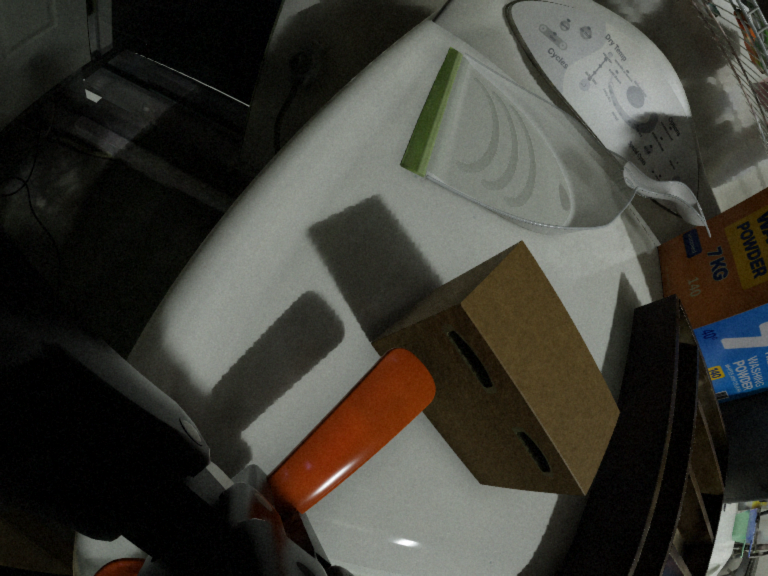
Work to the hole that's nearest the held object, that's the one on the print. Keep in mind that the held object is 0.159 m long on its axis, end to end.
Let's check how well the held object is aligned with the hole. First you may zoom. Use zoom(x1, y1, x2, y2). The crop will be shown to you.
zoom(220, 270, 520, 570)
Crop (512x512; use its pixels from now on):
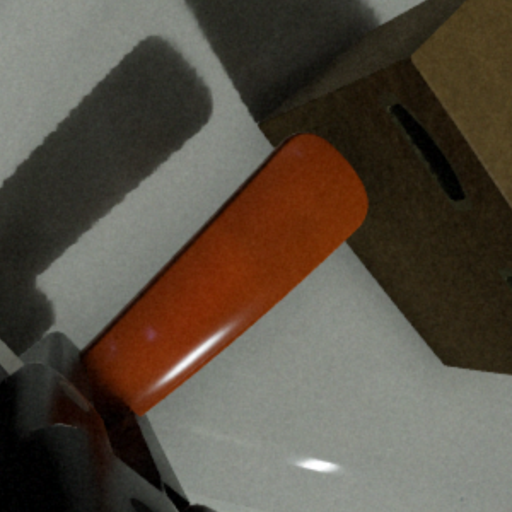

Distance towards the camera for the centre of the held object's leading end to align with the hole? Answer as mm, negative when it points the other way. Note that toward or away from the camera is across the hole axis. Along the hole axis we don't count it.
9.5

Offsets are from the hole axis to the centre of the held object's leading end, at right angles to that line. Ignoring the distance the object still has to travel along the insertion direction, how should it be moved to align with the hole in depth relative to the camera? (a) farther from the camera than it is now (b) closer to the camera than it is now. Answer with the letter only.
b

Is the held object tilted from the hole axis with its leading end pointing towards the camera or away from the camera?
Towards

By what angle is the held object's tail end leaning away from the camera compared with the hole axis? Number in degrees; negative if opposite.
8

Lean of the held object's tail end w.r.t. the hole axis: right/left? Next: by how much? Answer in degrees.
0°

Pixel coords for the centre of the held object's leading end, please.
[345, 161]

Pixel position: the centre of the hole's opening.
[429, 153]

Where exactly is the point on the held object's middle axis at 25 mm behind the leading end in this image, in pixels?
[254, 250]

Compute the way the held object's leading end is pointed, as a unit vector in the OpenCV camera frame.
[0.69, -0.57, 0.45]

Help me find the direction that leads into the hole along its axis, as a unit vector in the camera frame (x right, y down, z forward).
[0.67, -0.49, 0.56]
